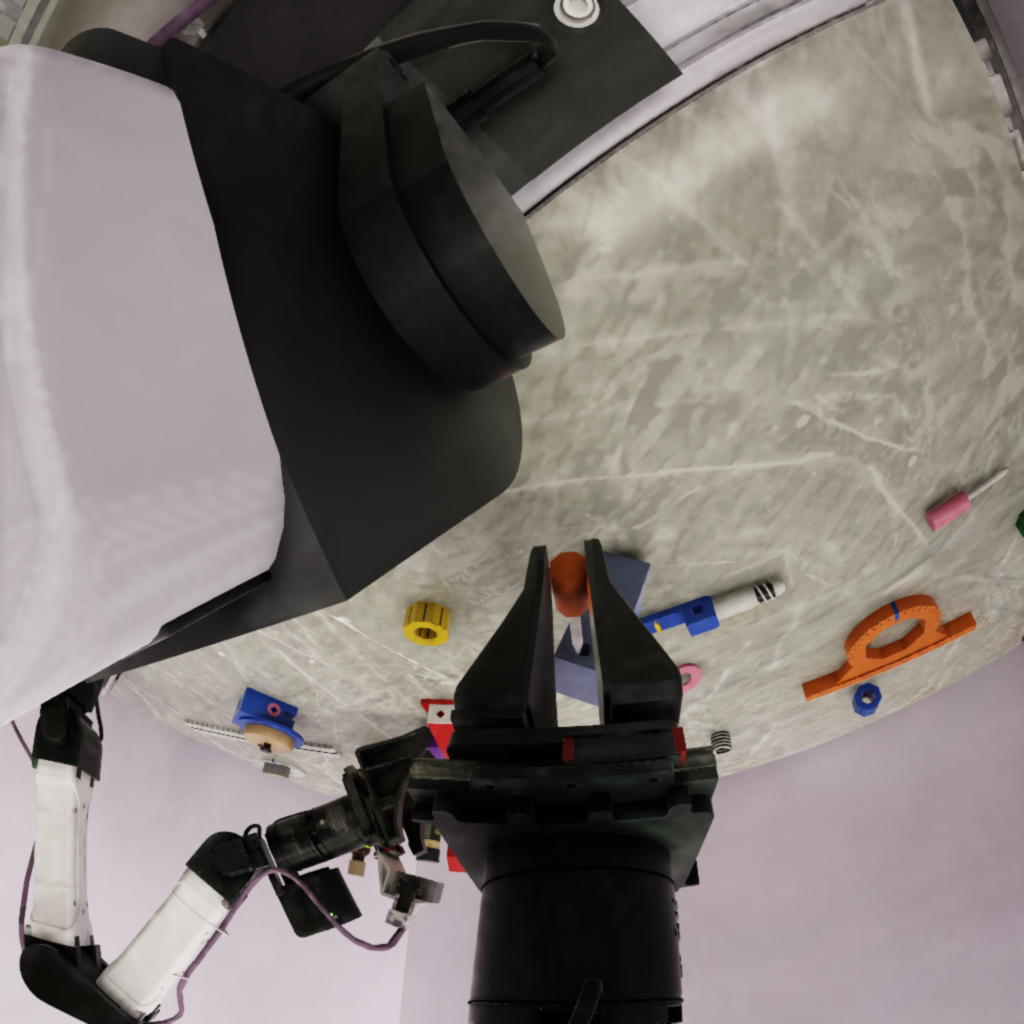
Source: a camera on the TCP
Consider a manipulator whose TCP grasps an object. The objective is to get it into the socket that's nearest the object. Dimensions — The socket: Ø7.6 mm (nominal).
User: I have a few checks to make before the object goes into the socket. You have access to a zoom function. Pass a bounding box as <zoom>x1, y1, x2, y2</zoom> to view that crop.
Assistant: <zoom>520, 580, 620, 680</zoom>
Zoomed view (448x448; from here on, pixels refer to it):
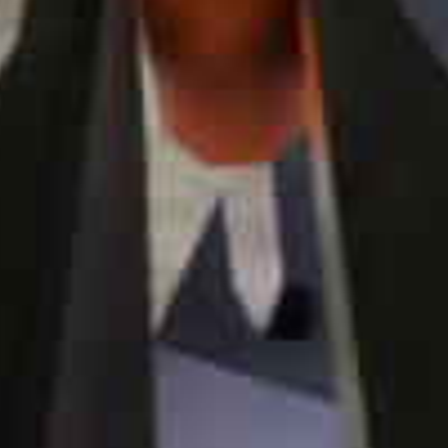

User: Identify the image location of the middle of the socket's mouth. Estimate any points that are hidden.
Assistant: (288, 313)

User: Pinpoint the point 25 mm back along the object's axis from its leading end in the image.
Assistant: (250, 217)

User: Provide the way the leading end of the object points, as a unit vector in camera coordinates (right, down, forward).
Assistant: [0.16, 0.65, 0.74]

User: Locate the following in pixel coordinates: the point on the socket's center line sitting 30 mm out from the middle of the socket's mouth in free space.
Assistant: (299, 163)

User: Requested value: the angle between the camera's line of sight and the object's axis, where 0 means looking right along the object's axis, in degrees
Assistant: 25

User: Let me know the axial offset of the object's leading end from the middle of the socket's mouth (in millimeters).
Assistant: 3.4

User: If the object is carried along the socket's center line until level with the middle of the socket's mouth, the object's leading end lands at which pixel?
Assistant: (261, 337)

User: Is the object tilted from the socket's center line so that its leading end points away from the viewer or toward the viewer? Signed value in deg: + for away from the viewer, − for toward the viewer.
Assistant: 5

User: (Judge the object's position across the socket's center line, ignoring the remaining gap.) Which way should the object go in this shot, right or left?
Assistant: It should go right.

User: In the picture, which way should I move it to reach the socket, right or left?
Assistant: right

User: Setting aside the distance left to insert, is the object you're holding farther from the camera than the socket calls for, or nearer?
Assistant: Nearer

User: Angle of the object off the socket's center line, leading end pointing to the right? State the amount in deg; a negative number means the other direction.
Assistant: 4

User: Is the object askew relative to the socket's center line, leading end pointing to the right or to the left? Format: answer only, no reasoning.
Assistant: Right
